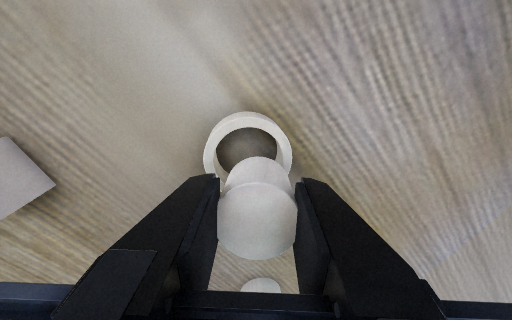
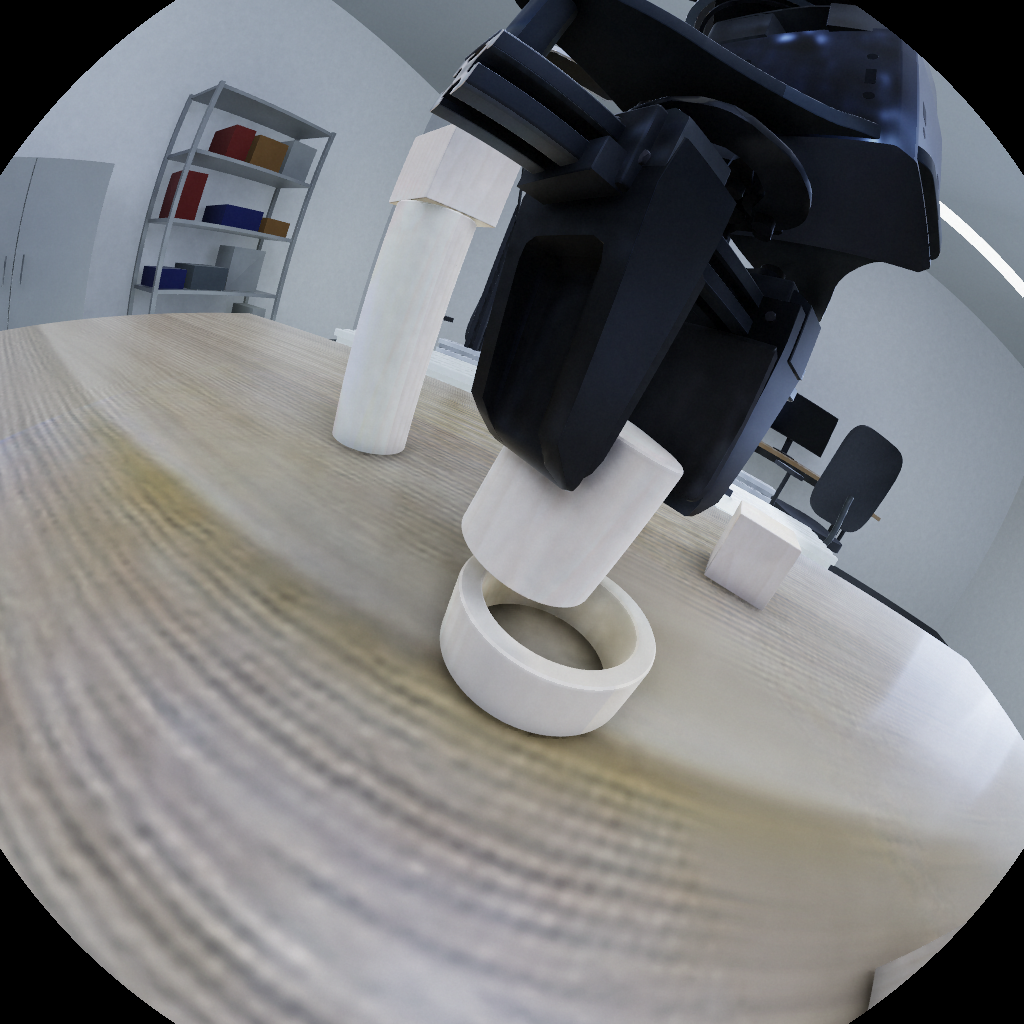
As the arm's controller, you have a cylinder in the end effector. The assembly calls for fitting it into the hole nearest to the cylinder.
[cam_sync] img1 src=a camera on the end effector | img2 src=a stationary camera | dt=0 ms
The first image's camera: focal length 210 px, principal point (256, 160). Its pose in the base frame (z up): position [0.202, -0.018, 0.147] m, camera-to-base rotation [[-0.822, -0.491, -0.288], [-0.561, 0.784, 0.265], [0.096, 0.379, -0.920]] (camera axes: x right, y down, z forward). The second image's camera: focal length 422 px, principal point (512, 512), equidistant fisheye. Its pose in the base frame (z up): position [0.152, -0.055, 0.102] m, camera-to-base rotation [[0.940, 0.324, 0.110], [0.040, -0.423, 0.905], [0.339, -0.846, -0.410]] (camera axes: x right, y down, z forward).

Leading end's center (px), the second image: (528, 553)
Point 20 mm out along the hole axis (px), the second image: (609, 517)
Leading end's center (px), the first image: (258, 186)
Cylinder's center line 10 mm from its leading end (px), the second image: (554, 513)
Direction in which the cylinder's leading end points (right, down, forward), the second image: [-0.49, 0.77, 0.41]
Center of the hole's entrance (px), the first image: (248, 161)
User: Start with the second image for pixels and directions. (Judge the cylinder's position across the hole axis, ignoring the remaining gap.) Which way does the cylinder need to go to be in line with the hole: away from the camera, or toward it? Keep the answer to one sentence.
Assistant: It needs to go toward the camera.
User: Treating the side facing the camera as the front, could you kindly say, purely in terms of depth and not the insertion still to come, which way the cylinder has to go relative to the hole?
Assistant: Toward the front
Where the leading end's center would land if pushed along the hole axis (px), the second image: (519, 571)
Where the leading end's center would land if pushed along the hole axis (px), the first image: (257, 181)
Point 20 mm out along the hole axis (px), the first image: (252, 182)
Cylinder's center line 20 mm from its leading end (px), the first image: (257, 207)
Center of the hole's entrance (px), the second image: (563, 604)
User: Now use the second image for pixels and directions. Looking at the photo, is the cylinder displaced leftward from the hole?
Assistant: Yes
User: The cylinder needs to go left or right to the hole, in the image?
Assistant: Right
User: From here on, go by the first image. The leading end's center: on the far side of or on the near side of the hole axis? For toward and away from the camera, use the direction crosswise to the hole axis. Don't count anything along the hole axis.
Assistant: Far side
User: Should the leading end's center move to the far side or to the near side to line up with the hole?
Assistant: Near side
